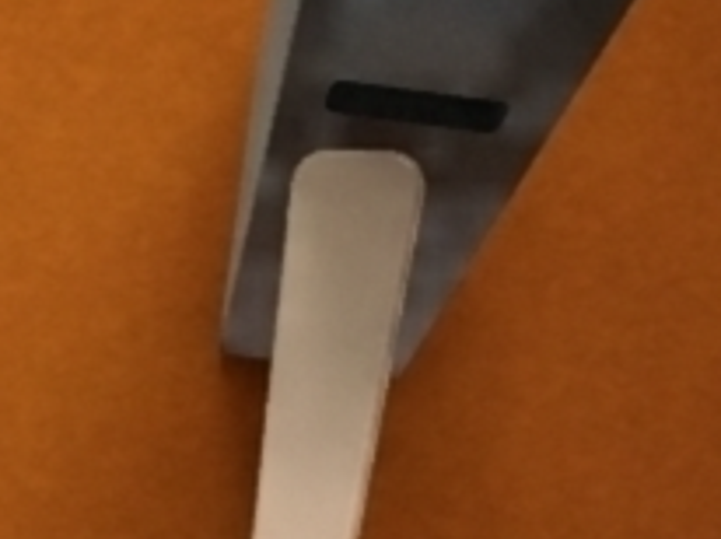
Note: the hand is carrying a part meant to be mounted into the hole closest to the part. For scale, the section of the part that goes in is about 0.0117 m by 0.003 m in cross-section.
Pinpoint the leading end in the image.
x=362, y=154
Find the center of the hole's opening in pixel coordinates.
x=416, y=107
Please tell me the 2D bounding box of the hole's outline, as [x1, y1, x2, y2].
[322, 78, 513, 134]
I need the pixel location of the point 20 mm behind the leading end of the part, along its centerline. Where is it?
x=329, y=373
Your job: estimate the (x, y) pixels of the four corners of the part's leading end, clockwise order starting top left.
x=300, y=146, x=420, y=149, x=424, y=163, x=306, y=160
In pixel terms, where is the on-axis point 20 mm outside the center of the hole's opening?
x=386, y=324
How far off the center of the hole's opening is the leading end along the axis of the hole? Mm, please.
5.6 mm
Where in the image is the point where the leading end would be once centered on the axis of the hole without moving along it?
x=407, y=167
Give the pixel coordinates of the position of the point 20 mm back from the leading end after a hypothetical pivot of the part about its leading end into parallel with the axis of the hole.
x=332, y=375
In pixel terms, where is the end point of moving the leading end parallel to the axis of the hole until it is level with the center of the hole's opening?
x=371, y=93
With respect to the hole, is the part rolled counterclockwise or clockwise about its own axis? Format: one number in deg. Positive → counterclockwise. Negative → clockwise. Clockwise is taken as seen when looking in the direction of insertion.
17.2
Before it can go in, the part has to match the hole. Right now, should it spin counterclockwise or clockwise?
clockwise
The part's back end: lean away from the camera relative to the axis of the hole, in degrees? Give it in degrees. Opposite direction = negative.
-1.5
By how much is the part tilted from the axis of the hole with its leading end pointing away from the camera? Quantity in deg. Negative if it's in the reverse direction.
1.5
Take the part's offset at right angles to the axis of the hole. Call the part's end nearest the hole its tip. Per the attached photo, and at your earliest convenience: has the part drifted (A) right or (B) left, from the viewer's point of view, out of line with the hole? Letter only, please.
B
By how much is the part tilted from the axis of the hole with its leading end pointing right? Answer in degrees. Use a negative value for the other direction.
0.6
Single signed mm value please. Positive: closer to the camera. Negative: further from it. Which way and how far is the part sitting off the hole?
2.1
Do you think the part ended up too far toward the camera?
Yes
